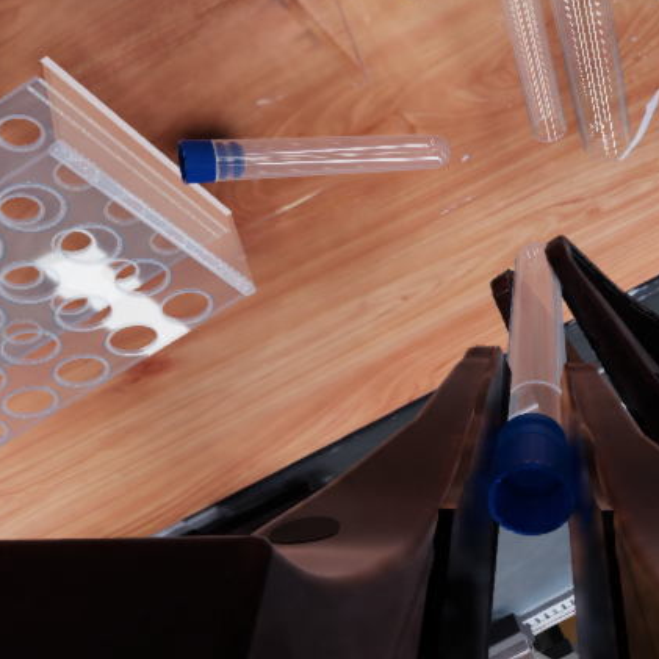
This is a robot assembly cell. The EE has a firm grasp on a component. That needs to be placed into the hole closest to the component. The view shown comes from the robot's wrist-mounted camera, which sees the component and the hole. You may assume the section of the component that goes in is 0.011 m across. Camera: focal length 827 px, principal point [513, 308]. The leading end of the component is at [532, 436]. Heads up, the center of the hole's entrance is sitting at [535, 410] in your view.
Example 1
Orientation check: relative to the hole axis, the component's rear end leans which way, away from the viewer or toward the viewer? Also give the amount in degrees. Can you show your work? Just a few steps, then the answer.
If it were straight, the component would be seen about 33° from end-on
It's seen about 33° from end-on
Its rear end leans 33 - 33 = 0°
Answer: 0°
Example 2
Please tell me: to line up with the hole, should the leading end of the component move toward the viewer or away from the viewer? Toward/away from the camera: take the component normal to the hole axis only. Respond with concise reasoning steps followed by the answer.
Leading end at [532, 436], hole at [535, 410]
Gap along the axis ≈ 12.4 mm
Pushed straight in, it lands at [532, 397]
Its miss has a component of 13.0 px toward the viewer
Scale that way ≈ 4.86 px/mm
Offset = 13.0 / 4.86 = 2.7 mm
Answer: away
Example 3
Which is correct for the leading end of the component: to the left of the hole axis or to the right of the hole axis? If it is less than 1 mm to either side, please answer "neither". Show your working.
Leading end at [532, 436], hole at [535, 410]
Gap along the axis ≈ 12.4 mm
Pushed straight in, it lands at [532, 397]
Its miss has a component of 3.3 px to the left
Scale that way ≈ 5.64 px/mm
Offset = 3.3 / 5.64 = 0.6 mm
Answer: neither
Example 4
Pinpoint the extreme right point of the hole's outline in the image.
[568, 411]
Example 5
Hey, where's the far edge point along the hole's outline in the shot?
[535, 437]
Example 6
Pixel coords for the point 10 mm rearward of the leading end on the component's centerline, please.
[531, 473]
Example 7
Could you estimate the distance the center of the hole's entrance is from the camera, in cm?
14.8 cm
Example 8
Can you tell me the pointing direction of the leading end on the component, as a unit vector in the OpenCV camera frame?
[0.03, -0.41, 0.91]
